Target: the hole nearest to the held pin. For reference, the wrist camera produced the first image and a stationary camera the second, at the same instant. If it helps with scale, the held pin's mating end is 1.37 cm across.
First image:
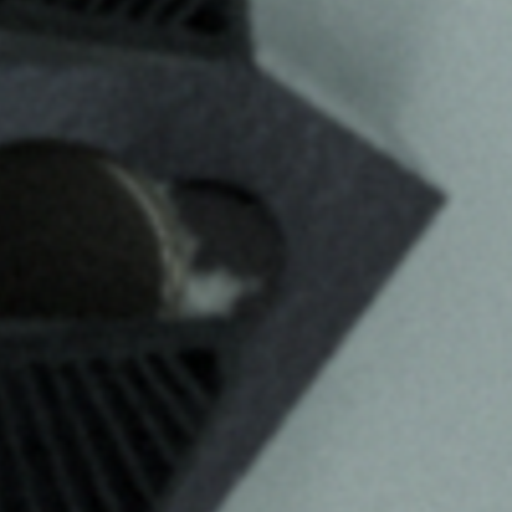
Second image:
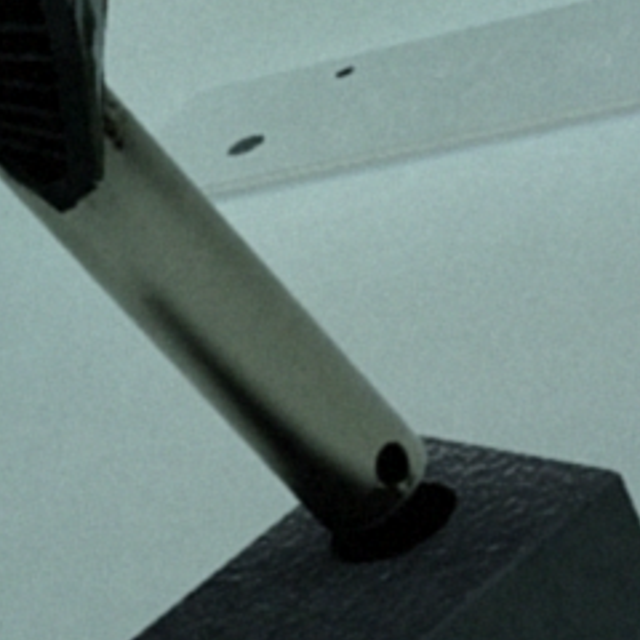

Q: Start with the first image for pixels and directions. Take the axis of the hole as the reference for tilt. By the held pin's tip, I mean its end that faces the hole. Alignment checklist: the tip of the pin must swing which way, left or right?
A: left
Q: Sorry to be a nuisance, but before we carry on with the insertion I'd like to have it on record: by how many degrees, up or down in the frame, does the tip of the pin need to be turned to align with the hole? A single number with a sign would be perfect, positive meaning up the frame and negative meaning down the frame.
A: +11°
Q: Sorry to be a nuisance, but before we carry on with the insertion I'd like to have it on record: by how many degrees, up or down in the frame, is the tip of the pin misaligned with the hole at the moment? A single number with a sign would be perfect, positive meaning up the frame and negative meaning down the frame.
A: -11°
